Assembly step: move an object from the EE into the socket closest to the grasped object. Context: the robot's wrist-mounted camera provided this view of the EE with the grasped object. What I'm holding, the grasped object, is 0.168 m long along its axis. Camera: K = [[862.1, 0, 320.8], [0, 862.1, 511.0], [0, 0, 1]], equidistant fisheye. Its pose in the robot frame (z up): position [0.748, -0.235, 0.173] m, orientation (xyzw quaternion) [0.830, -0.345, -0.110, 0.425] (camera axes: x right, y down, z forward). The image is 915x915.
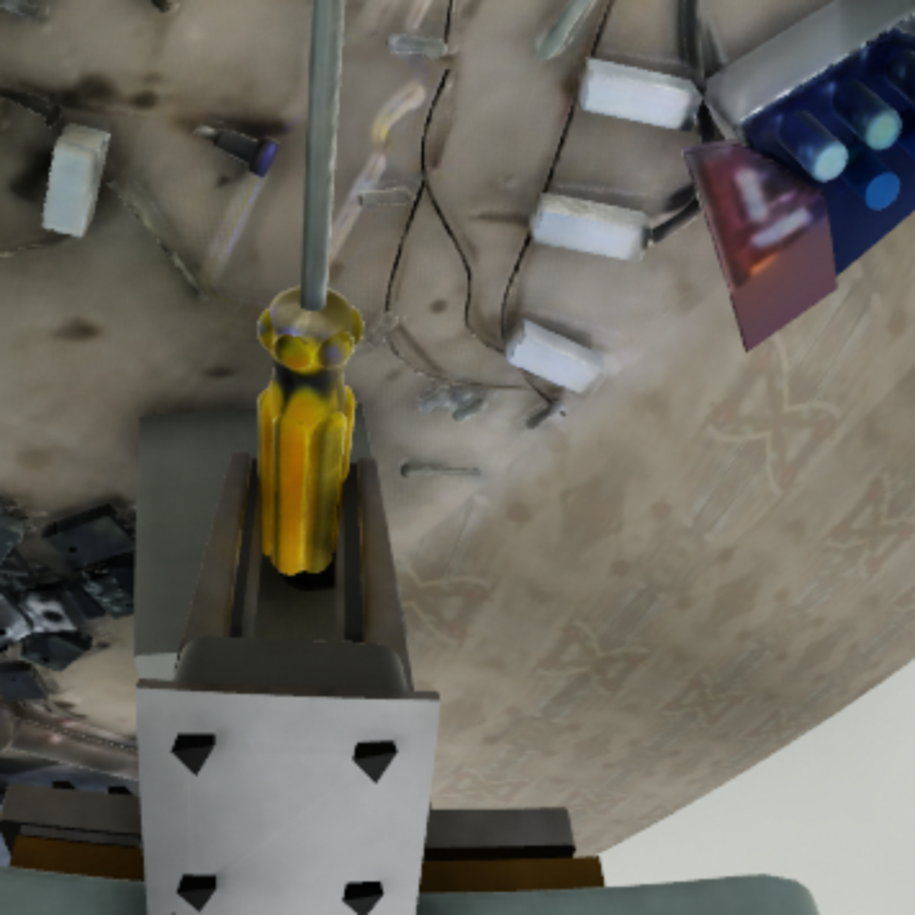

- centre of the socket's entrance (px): [315, 553]
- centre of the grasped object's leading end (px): [299, 549]
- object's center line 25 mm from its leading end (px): [302, 478]
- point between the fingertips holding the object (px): [301, 512]
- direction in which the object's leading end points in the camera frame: [-0.05, 0.63, 0.77]
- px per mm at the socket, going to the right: 4.1
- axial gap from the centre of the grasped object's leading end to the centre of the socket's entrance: 0.009 m
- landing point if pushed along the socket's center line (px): [298, 572]
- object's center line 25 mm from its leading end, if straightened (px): [300, 479]
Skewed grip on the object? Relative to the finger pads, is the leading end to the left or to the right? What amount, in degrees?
0.6° left
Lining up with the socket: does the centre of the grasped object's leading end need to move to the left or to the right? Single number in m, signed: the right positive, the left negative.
0.004
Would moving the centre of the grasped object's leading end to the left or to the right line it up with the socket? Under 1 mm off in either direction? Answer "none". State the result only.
right
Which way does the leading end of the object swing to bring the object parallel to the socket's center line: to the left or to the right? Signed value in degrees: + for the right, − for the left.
0.9
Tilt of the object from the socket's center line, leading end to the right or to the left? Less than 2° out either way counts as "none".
none
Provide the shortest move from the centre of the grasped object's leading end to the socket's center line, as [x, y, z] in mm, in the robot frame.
[3.3, -3.2, -5.2]
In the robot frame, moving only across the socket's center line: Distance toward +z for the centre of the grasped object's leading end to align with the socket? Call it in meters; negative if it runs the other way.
-0.005
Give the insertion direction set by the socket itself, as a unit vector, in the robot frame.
[-0.70, -0.72, 0.00]
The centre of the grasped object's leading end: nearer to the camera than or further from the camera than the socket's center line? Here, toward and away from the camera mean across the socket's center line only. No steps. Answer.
nearer
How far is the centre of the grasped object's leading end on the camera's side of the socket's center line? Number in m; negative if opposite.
0.006
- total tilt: 1.3°
